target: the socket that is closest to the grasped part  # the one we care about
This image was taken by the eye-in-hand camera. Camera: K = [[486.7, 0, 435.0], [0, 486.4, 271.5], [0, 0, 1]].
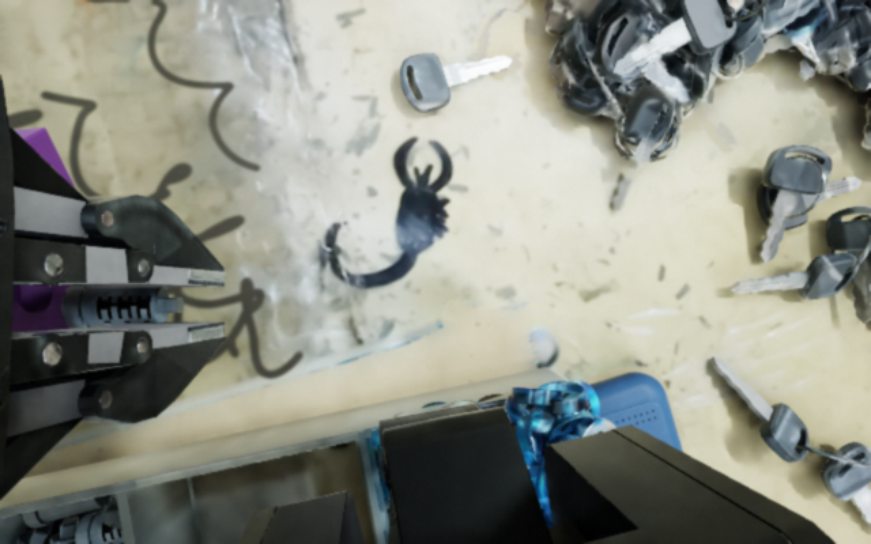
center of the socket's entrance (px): (33, 287)
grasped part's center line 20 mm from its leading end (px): (142, 305)
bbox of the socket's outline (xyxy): [12, 261, 52, 313]
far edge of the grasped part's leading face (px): (86, 304)
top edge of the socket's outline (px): (29, 261)
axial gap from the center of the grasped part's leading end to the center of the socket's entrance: 16.4 mm
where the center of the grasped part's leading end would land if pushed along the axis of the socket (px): (19, 313)
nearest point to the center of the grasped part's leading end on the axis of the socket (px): (85, 281)
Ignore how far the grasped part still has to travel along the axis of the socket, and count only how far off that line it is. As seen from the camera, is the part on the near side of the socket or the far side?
near
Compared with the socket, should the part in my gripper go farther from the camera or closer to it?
It should go farther from the camera.
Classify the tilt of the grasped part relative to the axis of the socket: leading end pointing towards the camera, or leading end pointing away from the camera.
towards
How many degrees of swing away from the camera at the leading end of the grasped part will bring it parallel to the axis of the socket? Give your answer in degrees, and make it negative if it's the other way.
5.0
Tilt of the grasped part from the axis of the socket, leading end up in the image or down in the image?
up
